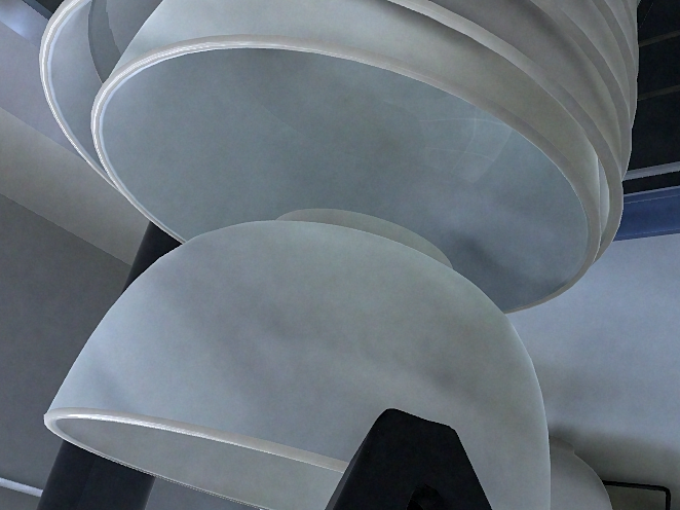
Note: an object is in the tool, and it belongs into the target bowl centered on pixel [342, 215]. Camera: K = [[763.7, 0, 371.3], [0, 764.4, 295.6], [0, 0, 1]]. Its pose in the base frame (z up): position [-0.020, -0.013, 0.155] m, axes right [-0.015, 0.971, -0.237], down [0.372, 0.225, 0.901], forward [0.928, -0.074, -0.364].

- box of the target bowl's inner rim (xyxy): [105, 48, 587, 313]
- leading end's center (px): (360, 258)

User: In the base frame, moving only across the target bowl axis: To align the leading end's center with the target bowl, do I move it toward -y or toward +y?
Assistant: -y
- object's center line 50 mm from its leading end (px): (309, 445)

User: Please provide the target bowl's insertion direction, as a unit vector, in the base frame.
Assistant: [0.00, 0.00, -1.00]

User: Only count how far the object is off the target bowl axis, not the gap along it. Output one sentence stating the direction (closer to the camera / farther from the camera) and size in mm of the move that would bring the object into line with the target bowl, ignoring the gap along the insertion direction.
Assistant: Move it 18.0 mm closer to the camera.

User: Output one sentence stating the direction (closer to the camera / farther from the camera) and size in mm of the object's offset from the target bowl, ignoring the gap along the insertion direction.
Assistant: The object is 18.0 mm farther from the camera.

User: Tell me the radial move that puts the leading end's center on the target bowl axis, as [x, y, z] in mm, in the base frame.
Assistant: [-18.8, -4.8, 0.0]

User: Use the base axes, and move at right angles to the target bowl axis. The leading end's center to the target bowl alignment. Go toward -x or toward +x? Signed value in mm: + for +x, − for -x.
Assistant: -18.8

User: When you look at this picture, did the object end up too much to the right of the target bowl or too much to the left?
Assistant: right

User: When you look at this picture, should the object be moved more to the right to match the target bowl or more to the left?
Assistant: left
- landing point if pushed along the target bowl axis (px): (362, 253)
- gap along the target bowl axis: 1.5 mm
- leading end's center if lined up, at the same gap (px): (341, 220)
